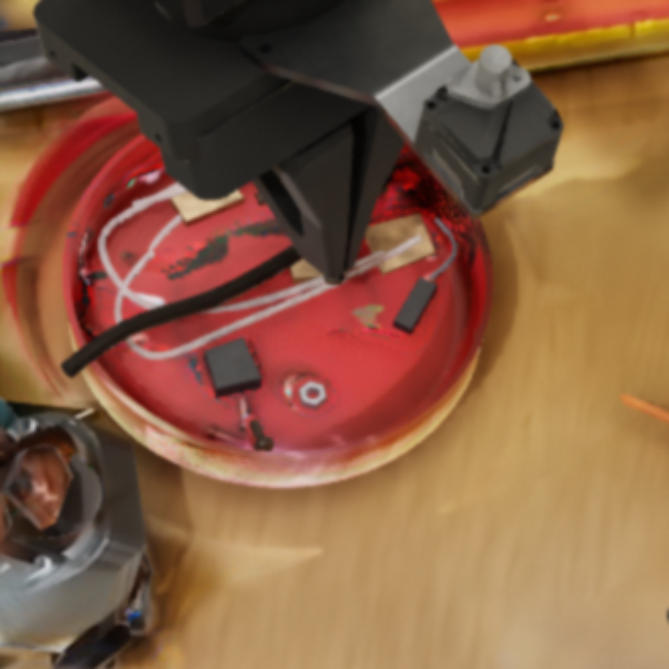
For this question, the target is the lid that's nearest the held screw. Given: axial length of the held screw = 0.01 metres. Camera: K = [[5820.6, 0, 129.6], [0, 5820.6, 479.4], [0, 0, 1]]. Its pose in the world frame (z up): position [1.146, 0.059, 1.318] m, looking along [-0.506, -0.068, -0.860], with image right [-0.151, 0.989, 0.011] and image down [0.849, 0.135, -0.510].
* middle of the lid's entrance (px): (277, 275)
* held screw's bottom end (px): (334, 279)
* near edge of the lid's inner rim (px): (265, 454)
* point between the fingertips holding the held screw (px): (328, 263)
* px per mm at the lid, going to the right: 3.8
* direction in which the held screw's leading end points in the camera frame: [0.03, 0.55, 0.83]
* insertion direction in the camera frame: [-0.01, 0.51, 0.86]

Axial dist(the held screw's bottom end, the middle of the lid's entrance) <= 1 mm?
yes
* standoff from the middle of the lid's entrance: 0.6 mm
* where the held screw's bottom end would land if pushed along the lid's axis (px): (333, 280)

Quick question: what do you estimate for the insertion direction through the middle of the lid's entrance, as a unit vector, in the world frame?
[0.00, 0.00, -1.00]

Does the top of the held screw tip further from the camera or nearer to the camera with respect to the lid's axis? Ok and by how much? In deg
Can't tell exactly from this view: somewhere between 24° nearer and 19° further. I'd look again from closer, or from another side.

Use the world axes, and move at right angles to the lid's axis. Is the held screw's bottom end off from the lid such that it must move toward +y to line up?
no

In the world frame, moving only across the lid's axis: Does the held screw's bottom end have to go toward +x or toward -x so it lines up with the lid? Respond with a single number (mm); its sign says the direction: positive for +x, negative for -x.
0.9

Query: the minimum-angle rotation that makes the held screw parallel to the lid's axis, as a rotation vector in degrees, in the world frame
[-3, 2, 0]

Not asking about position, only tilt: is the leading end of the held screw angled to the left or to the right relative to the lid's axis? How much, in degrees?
Unclear from this view: probably between 20° left and 23° right. A closer look or another angle would help.
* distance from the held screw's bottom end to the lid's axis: 14.7 mm
